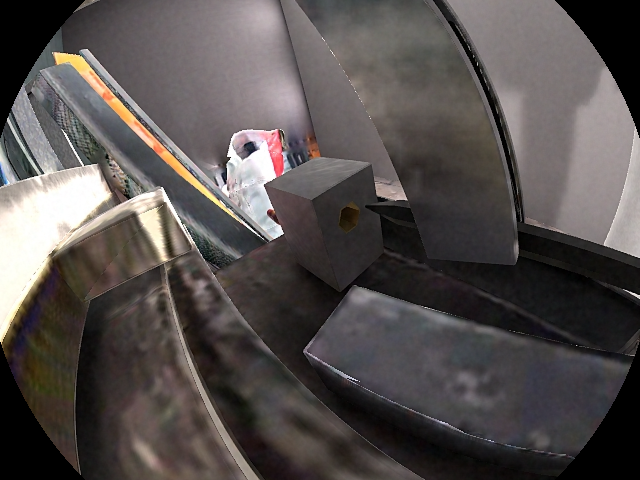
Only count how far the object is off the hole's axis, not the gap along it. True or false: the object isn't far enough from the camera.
False
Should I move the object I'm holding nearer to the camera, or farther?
I should move it nearer.
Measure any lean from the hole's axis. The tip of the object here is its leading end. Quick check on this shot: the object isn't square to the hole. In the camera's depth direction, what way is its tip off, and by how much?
Away from the camera, 2.0°
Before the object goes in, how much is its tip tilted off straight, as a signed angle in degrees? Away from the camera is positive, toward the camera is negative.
+2.0°
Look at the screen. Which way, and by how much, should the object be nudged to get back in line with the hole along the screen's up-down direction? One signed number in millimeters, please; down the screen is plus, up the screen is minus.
+5.6 mm
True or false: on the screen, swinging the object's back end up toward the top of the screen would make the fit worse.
True
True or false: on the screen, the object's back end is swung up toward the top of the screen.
True
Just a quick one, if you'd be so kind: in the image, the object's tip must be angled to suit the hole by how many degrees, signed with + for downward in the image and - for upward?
-5.7°
